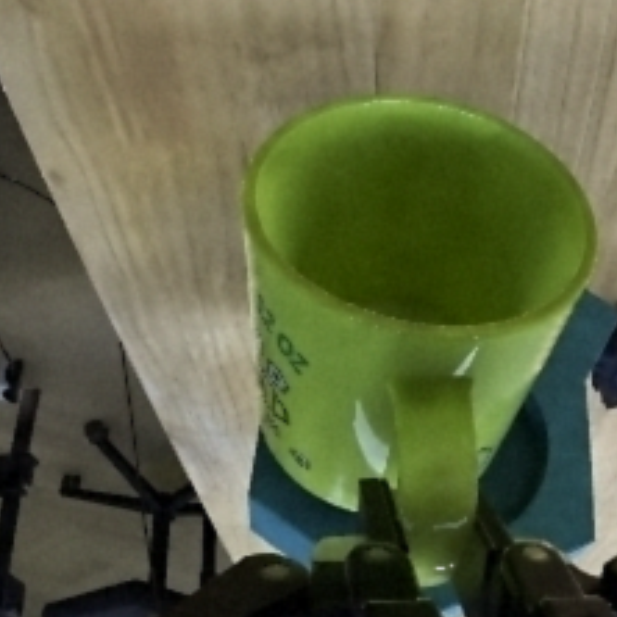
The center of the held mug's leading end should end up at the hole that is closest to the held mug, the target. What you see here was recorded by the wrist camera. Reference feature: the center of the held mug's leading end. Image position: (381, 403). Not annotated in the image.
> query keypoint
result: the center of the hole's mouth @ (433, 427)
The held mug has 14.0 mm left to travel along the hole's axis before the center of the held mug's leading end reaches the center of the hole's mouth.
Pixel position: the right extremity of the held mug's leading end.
(498, 441)

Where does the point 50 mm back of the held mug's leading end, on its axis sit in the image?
(401, 311)

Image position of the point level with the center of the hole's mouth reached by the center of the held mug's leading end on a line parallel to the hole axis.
(376, 423)

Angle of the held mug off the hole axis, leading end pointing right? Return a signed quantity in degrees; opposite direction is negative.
+1

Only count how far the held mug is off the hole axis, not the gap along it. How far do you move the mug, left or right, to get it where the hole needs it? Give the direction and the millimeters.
20.0 mm right
